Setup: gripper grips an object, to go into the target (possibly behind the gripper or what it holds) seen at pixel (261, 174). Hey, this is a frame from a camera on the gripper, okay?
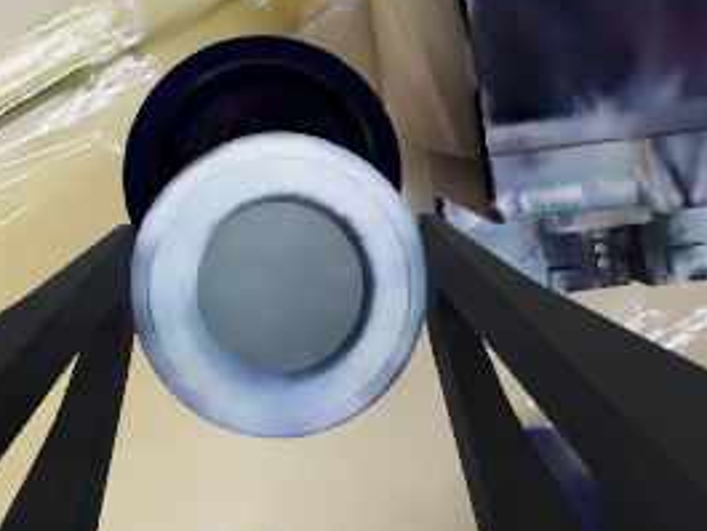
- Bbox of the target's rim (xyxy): [144, 58, 378, 293]
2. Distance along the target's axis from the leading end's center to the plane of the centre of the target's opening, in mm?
Unclear from nearly end-on: roughly 13 to 28 mm. A look from the side would settle it.
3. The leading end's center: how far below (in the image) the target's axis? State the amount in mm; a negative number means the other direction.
+18.2
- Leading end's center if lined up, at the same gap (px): (257, 184)
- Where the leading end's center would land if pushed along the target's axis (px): (279, 244)
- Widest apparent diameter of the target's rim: 237 px
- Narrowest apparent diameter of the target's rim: 233 px
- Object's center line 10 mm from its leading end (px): (279, 280)
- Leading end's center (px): (278, 266)
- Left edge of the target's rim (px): (143, 174)
